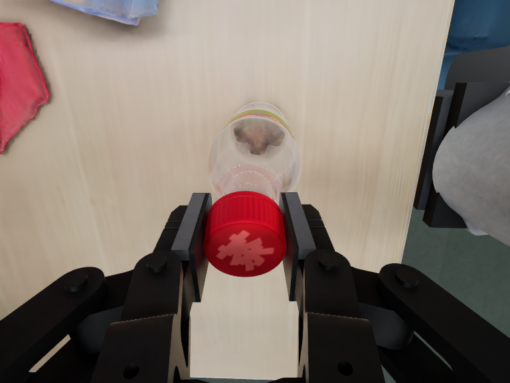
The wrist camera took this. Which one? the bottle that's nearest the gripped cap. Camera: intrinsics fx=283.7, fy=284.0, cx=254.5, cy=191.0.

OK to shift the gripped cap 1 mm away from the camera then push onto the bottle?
No. Tilt the gripped cap's rear end 5.5 degrees left and 13.1 degrees toward the camera, pivoting on its leading end. Then make that move, and guide it straight on.

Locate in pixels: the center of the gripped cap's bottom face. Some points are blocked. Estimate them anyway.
(245, 221)

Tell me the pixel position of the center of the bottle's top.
(247, 210)

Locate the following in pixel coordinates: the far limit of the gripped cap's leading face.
(240, 247)

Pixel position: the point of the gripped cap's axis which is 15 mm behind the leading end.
(244, 250)

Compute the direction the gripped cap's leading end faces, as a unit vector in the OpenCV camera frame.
[-0.02, -0.58, 0.82]

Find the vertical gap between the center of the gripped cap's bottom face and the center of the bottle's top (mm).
11 mm

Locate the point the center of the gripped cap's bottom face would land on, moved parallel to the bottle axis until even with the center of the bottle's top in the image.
(247, 209)

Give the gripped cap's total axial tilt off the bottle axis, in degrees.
14.2 degrees
